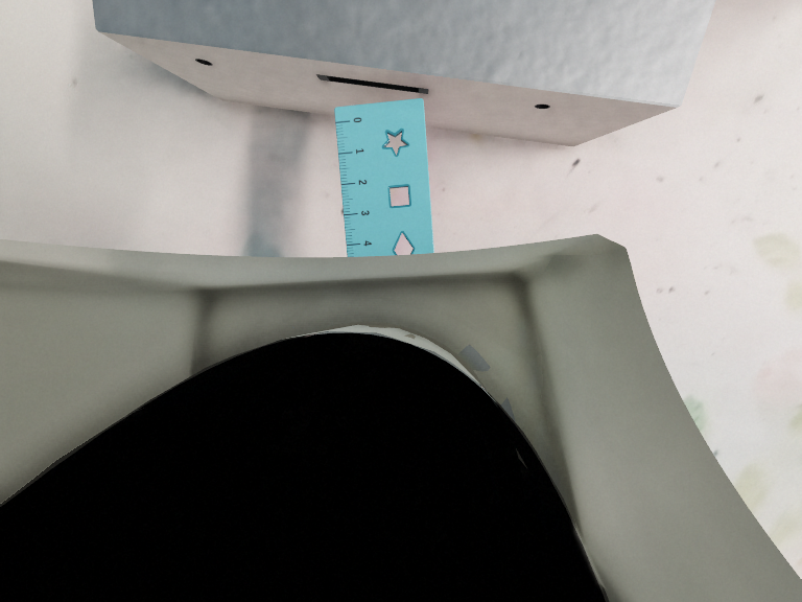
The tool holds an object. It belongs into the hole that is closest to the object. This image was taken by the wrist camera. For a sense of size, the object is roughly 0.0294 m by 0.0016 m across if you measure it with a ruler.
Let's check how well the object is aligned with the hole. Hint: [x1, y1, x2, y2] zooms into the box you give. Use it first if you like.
[250, 0, 550, 300]
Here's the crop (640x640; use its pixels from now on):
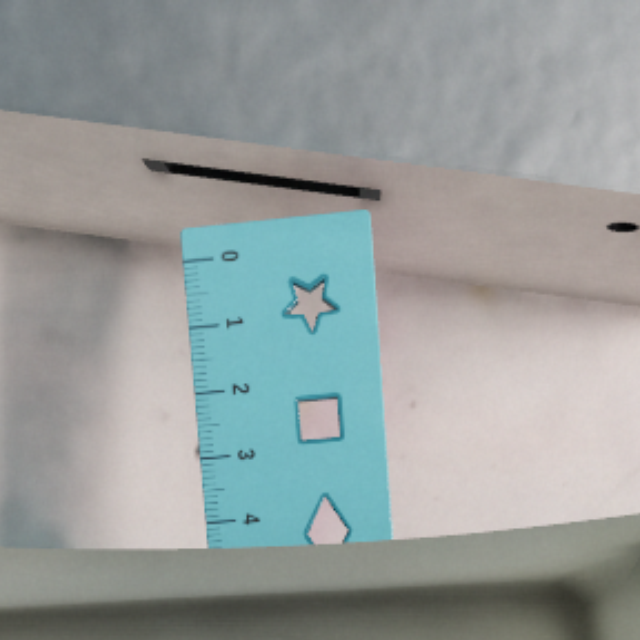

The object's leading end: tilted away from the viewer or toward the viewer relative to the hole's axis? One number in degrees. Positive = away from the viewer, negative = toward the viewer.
14

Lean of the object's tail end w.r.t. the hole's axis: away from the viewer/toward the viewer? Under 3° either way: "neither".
Toward

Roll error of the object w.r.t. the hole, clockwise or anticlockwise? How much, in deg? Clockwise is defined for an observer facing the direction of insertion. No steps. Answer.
0°

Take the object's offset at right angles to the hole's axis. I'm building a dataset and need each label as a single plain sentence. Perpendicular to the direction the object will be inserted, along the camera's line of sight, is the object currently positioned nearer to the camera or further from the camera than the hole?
It is positioned nearer to the camera.

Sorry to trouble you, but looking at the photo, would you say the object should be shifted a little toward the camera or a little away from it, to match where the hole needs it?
away

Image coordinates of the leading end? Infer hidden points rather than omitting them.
(274,220)

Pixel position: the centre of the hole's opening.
(263,180)

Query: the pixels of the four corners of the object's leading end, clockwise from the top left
(179,227), (370,208), (369,213), (181,233)

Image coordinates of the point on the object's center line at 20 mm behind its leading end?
(285,353)

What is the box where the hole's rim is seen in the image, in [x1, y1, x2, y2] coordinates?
[163, 162, 359, 197]

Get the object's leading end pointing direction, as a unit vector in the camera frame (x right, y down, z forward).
[-0.08, -1.00, -0.06]

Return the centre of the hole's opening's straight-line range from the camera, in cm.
13.7 cm

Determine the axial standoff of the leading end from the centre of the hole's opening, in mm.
8

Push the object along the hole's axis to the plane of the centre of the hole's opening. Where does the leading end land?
(280,158)
